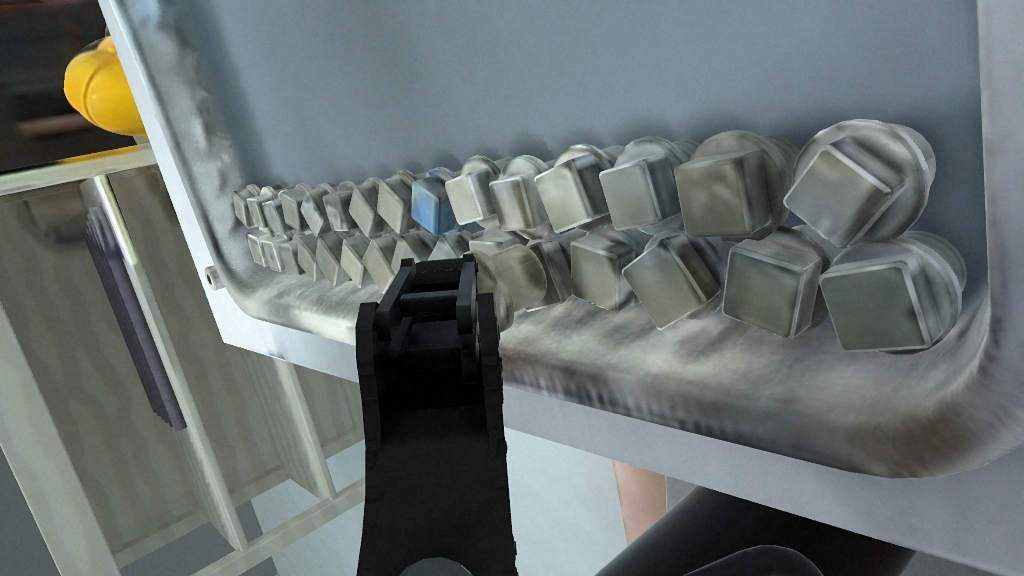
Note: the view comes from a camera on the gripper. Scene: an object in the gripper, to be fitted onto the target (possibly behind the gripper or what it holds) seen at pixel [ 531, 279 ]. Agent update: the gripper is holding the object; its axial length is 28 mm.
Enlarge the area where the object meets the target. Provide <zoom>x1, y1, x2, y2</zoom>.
<zoom>480, 210, 630, 360</zoom>
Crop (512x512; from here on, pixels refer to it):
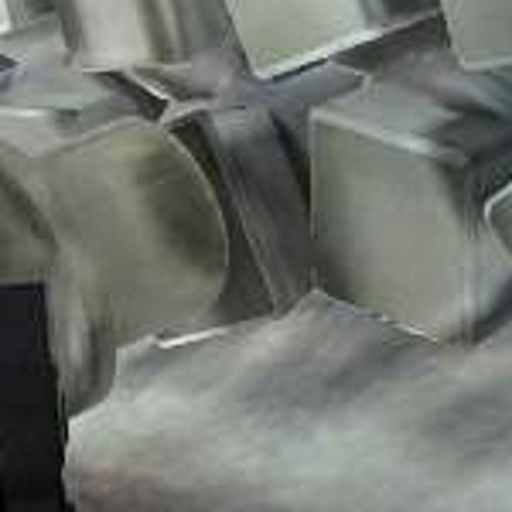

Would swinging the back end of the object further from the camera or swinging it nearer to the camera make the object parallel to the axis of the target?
nearer

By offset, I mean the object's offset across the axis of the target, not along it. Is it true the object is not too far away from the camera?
Yes

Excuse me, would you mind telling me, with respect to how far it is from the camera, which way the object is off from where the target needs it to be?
Too near the camera

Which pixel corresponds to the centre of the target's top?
[175, 235]

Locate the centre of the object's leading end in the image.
[171, 209]

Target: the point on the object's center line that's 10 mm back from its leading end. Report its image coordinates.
[83, 249]

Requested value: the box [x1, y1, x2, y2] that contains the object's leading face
[110, 111, 235, 305]

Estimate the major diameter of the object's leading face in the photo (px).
208 px

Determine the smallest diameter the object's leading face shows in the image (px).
99 px

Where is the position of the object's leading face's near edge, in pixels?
[218, 188]

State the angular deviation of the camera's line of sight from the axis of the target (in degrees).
52°

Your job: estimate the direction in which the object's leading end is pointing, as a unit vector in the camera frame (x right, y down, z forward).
[0.82, -0.37, 0.44]

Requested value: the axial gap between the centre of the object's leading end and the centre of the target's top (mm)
1.9 mm

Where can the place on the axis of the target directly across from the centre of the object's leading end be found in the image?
[161, 242]

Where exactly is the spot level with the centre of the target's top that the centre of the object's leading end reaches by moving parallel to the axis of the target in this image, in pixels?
[185, 203]

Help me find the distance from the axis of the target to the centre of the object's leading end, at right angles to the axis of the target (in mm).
4.2 mm
